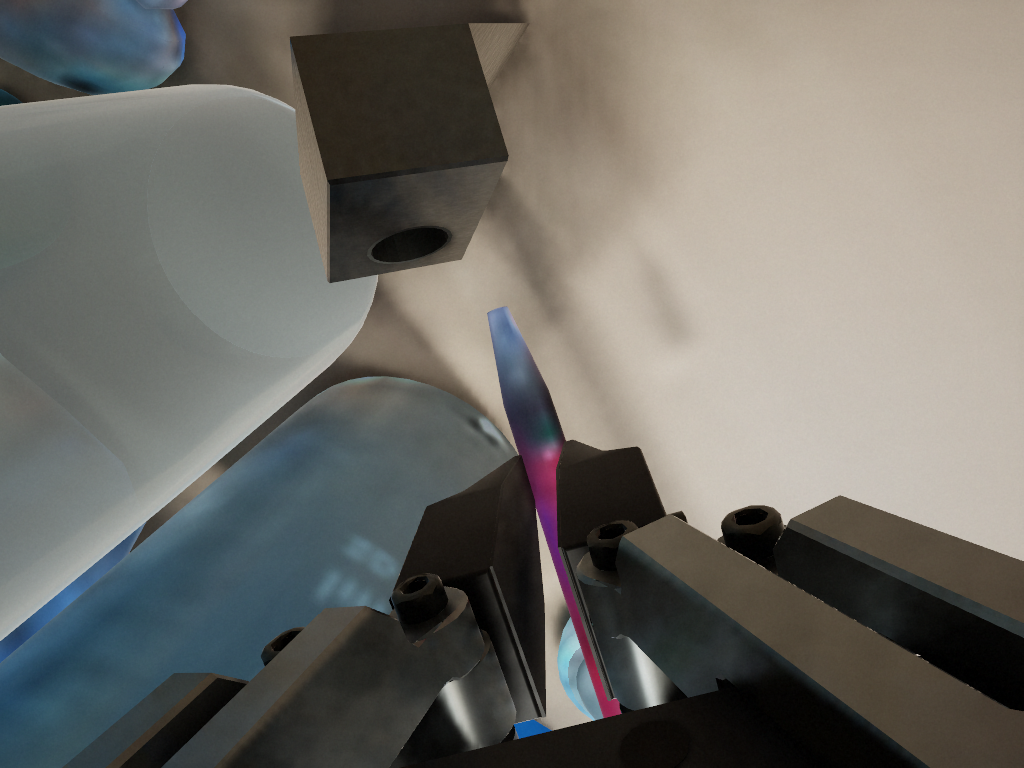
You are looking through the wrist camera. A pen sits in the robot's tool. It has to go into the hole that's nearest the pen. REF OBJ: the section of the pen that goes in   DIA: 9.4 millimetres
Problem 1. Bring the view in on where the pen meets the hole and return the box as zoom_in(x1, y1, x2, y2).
zoom_in(230, 160, 600, 530)
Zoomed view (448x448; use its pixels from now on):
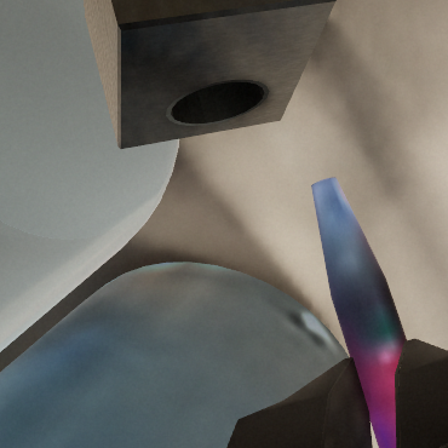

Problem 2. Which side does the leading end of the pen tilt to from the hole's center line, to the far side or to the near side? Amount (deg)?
3° to the near side

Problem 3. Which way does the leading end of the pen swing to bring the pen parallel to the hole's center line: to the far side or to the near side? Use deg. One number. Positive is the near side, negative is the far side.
-3

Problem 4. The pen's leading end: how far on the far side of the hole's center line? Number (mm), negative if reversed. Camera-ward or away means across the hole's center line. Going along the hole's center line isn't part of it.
11.6

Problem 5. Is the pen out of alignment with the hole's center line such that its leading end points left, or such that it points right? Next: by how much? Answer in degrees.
2° left
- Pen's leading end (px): (323, 182)
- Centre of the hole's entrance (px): (218, 103)
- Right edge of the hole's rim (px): (264, 91)
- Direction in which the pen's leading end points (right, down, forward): [-0.31, -0.95, 0.09]
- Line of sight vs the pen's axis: 79°
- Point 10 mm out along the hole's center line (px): (234, 164)
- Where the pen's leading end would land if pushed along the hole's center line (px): (302, 107)
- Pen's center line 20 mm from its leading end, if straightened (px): (357, 298)
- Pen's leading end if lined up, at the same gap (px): (240, 184)
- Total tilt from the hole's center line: 4°
